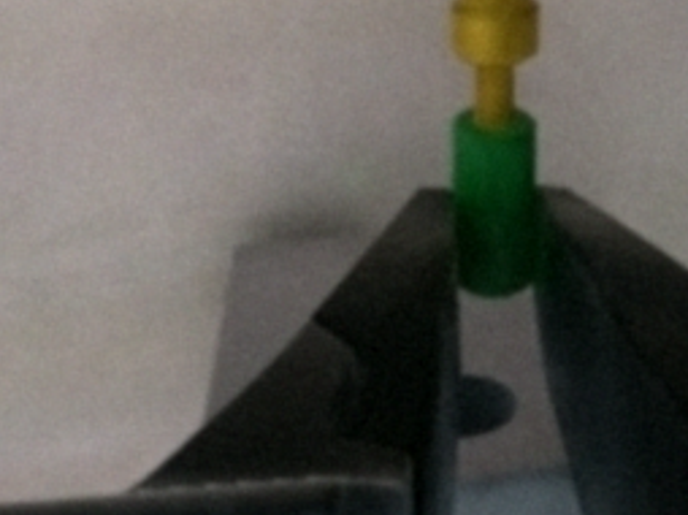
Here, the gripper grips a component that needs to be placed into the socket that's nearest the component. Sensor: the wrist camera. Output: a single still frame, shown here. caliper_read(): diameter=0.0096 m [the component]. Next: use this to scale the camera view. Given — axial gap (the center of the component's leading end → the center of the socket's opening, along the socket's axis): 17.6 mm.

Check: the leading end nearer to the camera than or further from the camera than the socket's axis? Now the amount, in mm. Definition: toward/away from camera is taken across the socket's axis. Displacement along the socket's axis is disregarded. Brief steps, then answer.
Leading end at (492, 276), socket at (460, 404)
Gap along the axis ≈ 17.6 mm
Pushed straight in, it lands at (494, 419)
Its miss has a component of 16.1 px nearer to the camera
Scale that way ≈ 4.68 px/mm
Offset = 16.1 / 4.68 = 3.4 mm
So: 3.4 mm nearer
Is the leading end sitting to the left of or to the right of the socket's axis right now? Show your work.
Leading end at (492, 276), socket at (460, 404)
Gap along the axis ≈ 17.6 mm
Pushed straight in, it lands at (494, 419)
Its miss has a component of 33.7 px to the right
Scale that way ≈ 8.32 px/mm
Offset = 33.7 / 8.32 = 4.1 mm
So: right
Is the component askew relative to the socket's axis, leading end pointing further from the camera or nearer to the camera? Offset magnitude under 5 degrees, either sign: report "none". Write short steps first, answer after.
If it were straight, the component would be seen about 67° from end-on
It's seen about 55° from end-on
Its rear end leans 67 - 55 = 12° nearer to the camera, so its leading end points further from the camera
So: further
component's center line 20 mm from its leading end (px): (494, 120)
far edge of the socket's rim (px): (461, 374)
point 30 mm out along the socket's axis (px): (456, 163)
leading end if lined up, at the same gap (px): (458, 264)
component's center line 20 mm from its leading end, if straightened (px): (490, 107)
